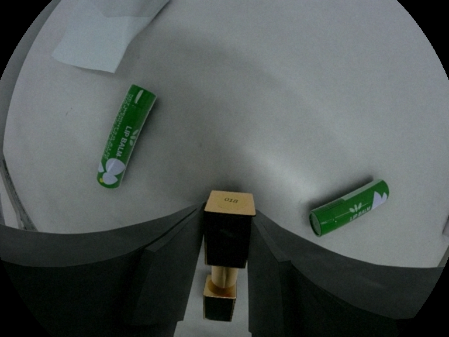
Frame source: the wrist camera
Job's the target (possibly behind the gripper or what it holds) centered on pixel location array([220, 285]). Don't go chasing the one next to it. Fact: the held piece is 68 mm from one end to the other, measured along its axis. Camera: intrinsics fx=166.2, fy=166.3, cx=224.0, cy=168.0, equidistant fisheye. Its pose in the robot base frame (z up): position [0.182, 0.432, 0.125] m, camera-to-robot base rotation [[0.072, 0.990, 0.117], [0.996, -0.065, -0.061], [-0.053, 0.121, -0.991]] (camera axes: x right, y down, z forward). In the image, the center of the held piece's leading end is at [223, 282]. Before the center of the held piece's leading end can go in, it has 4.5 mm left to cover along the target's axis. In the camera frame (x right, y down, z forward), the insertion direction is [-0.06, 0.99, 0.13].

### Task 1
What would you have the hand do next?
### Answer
Swing the held piece's tail end 9° away from the viewer, pivoting on its leading end. Move the held piece 2 mm to the left. Then push it straight in.
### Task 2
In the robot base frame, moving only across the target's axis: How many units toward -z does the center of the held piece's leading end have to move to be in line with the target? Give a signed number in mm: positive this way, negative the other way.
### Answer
0
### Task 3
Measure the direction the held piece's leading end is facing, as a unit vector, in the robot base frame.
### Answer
[0.98, -0.14, -0.16]
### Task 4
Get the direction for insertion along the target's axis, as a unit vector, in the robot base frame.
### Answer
[0.99, -0.14, 0.00]
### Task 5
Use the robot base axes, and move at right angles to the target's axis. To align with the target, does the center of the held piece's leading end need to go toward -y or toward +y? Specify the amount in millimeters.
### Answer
2 mm -y
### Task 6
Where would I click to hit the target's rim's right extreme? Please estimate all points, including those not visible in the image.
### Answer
[233, 286]
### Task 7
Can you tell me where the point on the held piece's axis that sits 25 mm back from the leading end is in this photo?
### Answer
[225, 260]
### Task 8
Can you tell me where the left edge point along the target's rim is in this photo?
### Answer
[207, 284]
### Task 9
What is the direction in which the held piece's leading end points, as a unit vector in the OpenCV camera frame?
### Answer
[-0.06, 0.96, 0.28]
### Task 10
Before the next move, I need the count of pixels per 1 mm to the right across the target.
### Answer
1.4
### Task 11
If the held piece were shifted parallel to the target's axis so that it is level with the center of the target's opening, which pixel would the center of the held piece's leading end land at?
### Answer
[223, 286]
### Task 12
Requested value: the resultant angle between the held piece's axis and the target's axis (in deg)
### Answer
9
